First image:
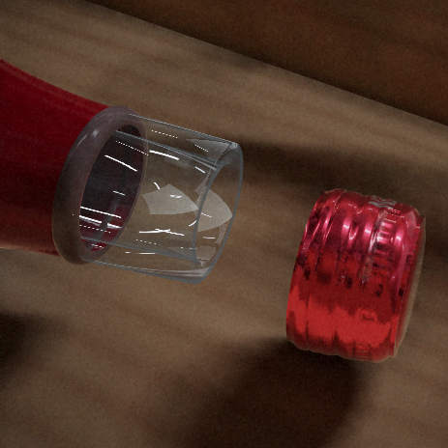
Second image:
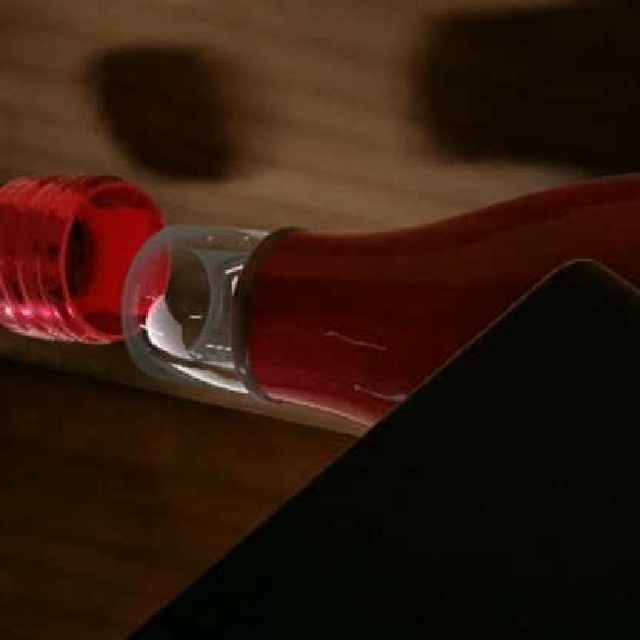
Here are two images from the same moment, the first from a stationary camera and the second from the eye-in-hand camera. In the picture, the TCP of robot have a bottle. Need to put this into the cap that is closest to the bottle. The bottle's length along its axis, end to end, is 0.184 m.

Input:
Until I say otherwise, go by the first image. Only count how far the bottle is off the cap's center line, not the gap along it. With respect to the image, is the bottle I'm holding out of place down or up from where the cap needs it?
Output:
up

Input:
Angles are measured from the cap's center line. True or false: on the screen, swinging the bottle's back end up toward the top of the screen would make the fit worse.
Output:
True

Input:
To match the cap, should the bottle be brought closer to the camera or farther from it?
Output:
Farther

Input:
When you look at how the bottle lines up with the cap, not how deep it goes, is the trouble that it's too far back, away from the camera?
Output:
No

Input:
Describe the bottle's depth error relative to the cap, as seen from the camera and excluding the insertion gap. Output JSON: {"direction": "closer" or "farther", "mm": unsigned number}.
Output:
{"direction": "closer", "mm": 7}
